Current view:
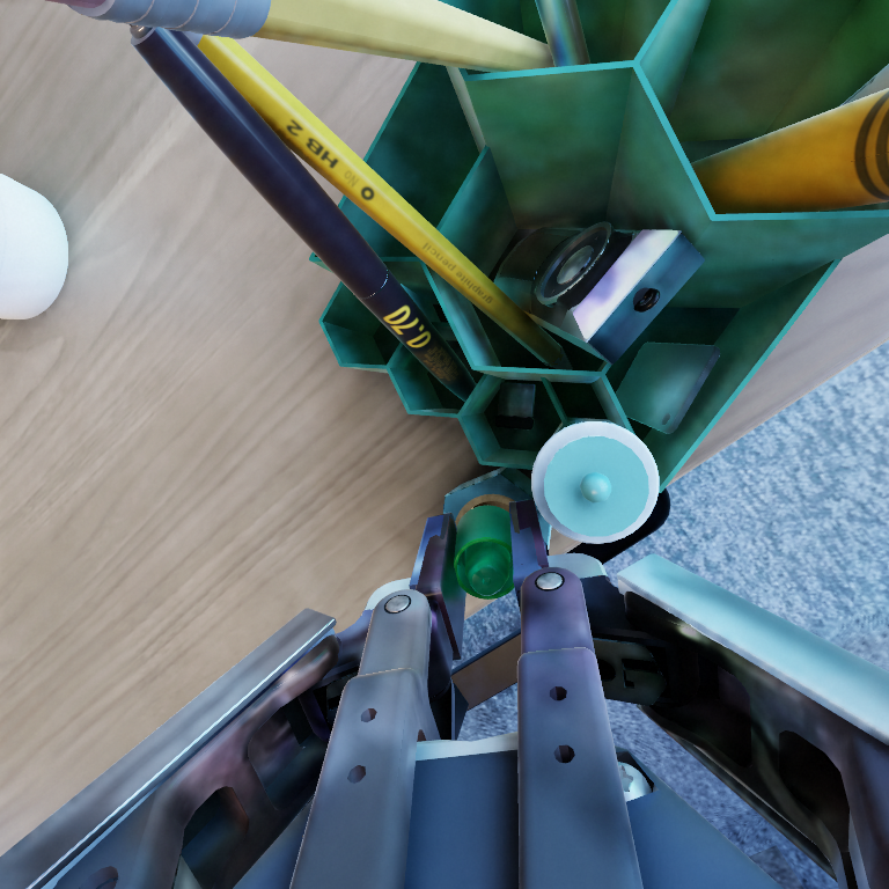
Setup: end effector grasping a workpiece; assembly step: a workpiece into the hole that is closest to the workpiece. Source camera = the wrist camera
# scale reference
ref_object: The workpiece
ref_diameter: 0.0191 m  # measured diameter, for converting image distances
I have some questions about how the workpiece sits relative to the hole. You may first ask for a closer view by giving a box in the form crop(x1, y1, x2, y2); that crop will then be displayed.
crop(430, 480, 590, 640)
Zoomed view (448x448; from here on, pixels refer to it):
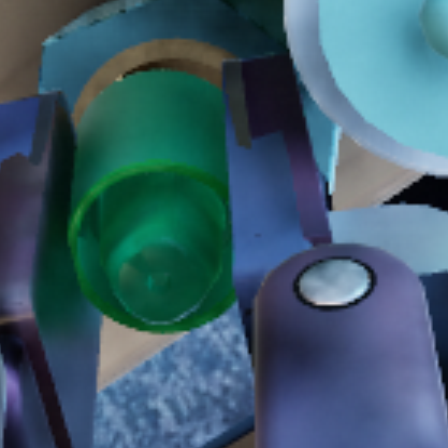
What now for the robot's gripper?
Tilt the workpiece's back end 8.5° left and 10.0° up in the image, pivoting on its leading end. Shift the workpiece 3 mm down in the image. Then guide it straight in.
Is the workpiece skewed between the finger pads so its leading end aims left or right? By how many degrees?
0.5° left
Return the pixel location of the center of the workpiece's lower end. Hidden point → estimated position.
(163, 154)
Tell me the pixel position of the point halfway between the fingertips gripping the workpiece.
(161, 157)
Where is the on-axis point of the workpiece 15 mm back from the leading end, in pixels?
(161, 220)
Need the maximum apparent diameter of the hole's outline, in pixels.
191
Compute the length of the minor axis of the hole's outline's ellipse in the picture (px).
179
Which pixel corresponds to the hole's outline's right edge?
(272, 157)
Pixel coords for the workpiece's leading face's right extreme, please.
(254, 154)
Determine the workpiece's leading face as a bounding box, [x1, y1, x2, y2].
[73, 68, 254, 237]
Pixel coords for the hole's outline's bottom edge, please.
(177, 243)
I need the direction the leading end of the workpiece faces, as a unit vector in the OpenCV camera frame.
[0.09, -0.25, 0.96]
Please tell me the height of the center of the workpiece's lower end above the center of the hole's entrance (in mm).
11
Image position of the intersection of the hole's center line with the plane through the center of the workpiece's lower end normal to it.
(161, 178)
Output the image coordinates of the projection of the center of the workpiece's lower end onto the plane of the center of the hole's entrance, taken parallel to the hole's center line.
(179, 129)
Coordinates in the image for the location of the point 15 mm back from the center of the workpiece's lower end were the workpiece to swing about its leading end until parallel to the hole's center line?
(137, 193)
